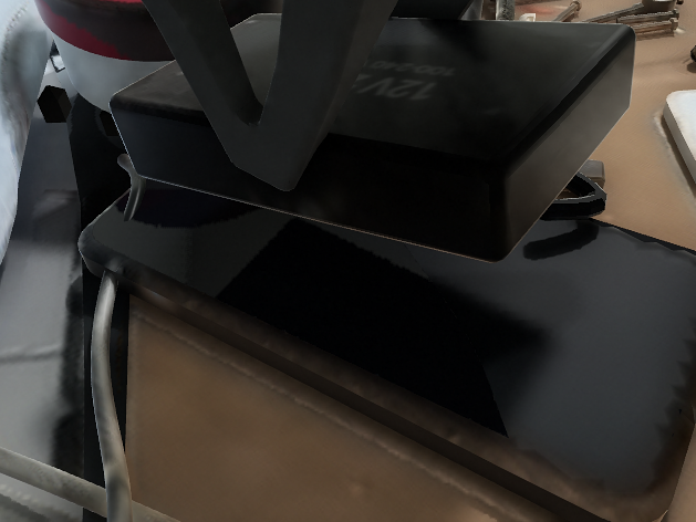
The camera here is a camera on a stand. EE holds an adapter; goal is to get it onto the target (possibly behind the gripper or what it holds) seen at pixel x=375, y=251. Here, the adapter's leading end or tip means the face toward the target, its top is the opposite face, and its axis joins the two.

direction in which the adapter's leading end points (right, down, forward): [0.18, 0.79, 0.59]
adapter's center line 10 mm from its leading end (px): (362, 107)

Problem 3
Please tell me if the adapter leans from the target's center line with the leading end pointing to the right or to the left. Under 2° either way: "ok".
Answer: right

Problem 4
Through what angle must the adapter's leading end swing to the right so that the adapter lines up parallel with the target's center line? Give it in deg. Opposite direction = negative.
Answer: -6
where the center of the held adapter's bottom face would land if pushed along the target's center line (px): (374, 252)
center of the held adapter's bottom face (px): (369, 148)

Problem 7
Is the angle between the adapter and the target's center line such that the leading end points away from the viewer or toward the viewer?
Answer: toward

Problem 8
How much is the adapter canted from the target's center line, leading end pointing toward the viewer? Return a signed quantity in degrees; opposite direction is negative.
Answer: 8
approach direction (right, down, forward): [0.06, 0.70, 0.71]

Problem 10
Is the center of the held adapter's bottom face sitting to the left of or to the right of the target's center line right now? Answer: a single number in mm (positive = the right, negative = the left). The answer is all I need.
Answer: -0.4

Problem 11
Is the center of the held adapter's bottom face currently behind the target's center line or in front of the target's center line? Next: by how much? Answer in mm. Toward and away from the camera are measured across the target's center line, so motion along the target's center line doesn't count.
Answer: in front, 0.4 mm
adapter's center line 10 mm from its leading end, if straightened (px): (368, 109)
